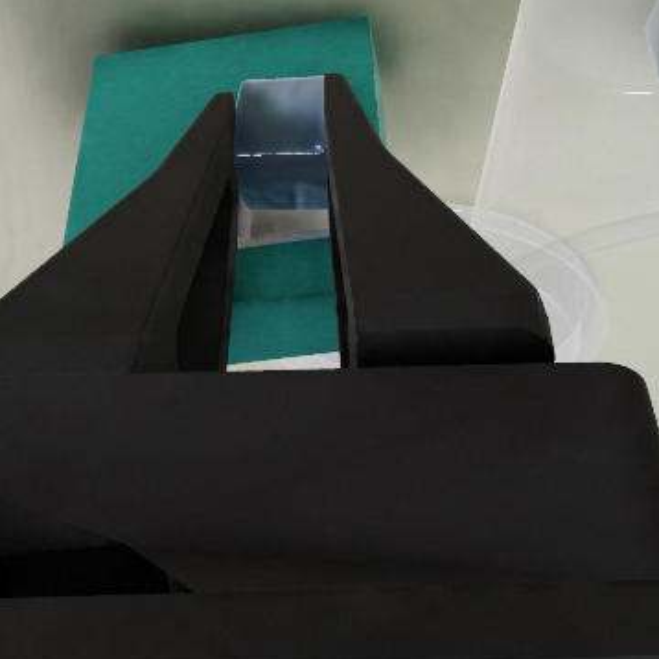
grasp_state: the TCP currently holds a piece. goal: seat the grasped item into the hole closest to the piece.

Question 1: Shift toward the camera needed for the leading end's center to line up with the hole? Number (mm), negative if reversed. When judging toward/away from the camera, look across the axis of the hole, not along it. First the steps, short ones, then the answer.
Leading end at [298, 171], hole at [291, 187]
Gap along the axis ≈ 6.2 mm
Pushed straight in, it lands at [304, 192]
Its miss has a component of 8.5 px toward the camera
Scale that way ≈ 4.18 px/mm
Offset = 8.5 / 4.18 = 2.0 mm
Final answer: -2.0
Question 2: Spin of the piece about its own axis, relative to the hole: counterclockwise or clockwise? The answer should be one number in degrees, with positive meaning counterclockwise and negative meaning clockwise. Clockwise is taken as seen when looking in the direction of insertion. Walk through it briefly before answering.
Across its leading end, its midline runs from [249, 172] to [348, 170]
Matched to the hole, that would run from [249, 178] to [348, 164]
So it's rolled about 8° clockwise
Final answer: -8
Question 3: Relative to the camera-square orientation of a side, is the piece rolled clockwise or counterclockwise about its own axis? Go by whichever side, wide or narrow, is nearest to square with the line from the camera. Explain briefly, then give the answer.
Across its leading end, its midline runs from [249, 172] to [348, 170]
Square to the camera, that would run from [250, 187] to [346, 155]
So it's rolled about 21° clockwise
Final answer: Clockwise
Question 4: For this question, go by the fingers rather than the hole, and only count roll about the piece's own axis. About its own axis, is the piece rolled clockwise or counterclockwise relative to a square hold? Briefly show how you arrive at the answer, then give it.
Across its leading end, its midline runs from [249, 172] to [348, 170]
Square in the fingers, that would run from [249, 176] to [348, 166]
So it's rolled about 6° clockwise
Final answer: Clockwise
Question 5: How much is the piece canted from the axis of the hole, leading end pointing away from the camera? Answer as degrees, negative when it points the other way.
+5
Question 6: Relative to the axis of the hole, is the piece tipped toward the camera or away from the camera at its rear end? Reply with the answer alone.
Toward
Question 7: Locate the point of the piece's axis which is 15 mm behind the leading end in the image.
[283, 123]
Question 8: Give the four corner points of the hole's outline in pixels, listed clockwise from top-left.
[237, 152], [344, 138], [350, 225], [235, 240]
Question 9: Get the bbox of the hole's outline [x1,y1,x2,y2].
[235, 138, 350, 240]
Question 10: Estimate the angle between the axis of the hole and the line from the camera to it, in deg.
39°
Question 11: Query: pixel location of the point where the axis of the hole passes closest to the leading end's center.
[285, 166]
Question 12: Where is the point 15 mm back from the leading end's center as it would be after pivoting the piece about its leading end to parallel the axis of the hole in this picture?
[282, 117]
